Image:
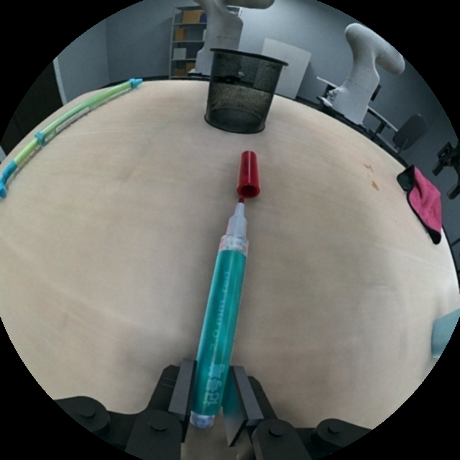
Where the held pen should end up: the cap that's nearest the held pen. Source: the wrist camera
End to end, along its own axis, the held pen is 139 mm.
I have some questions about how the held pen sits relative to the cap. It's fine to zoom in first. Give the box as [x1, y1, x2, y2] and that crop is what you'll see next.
[190, 170, 290, 270]
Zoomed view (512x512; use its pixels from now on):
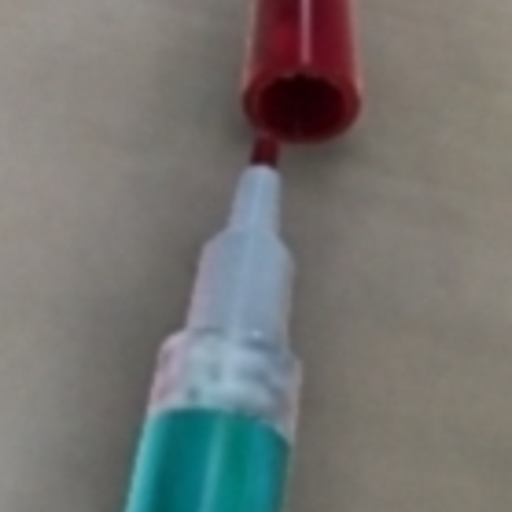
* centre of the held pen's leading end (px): [267, 138]
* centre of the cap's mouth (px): [301, 106]
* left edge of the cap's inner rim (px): [256, 105]
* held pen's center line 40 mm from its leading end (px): [223, 409]
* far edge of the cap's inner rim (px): [299, 136]
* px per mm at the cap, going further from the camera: 4.9
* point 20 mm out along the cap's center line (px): [299, 222]
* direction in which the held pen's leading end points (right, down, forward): [0.16, -0.84, 0.52]
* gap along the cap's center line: 7 mm
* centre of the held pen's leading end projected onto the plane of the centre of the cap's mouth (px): [269, 102]
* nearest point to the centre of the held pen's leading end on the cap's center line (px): [300, 143]

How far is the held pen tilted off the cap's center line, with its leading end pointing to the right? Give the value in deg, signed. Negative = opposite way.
5

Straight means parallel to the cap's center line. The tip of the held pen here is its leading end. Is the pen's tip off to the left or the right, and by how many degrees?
The right, 5°

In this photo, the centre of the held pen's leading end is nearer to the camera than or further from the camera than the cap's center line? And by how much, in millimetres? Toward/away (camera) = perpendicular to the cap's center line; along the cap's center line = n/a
nearer, 1 mm

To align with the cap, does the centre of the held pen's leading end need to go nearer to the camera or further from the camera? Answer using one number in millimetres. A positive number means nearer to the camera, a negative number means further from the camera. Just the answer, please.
-1

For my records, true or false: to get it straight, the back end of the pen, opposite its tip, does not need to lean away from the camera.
False

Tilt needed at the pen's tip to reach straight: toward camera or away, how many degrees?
Toward, 2°
